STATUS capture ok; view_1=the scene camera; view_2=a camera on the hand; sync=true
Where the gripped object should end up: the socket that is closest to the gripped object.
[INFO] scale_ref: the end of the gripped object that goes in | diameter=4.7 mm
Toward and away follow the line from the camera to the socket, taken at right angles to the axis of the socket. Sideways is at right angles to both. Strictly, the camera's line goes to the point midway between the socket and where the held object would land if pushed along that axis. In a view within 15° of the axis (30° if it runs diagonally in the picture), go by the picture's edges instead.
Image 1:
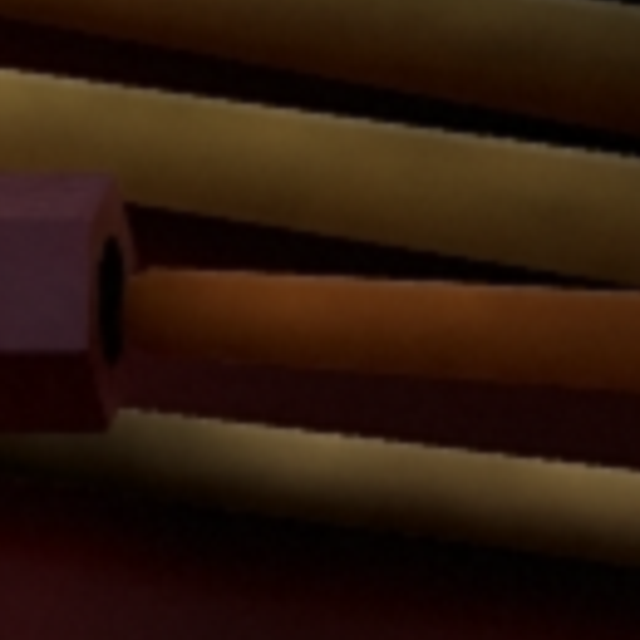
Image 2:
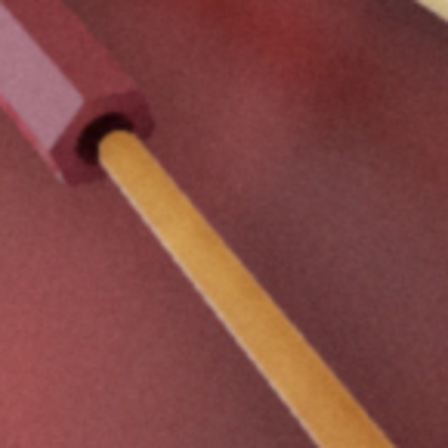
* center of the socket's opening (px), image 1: (111, 301)
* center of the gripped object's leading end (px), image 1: (127, 311)
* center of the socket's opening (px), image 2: (103, 138)
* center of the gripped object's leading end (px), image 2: (112, 142)
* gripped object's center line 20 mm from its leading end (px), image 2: (224, 282)
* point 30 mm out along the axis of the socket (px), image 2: (277, 341)
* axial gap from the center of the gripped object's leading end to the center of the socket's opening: 0.7 mm
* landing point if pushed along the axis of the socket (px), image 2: (108, 138)
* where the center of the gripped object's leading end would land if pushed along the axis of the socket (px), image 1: (113, 311)
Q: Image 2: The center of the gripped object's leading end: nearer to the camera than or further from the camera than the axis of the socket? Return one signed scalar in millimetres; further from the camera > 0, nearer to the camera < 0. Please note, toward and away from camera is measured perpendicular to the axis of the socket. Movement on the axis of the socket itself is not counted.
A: +0.5
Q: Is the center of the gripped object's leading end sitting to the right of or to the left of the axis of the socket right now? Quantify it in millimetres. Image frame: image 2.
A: 0.4 mm right
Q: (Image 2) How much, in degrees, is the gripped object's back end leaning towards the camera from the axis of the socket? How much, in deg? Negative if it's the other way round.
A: -3
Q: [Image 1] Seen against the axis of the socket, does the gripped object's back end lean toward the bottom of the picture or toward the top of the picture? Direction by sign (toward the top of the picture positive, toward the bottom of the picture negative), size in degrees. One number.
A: -4
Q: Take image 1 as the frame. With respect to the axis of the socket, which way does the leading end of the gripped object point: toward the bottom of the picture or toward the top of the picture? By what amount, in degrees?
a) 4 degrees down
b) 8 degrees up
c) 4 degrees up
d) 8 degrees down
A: c
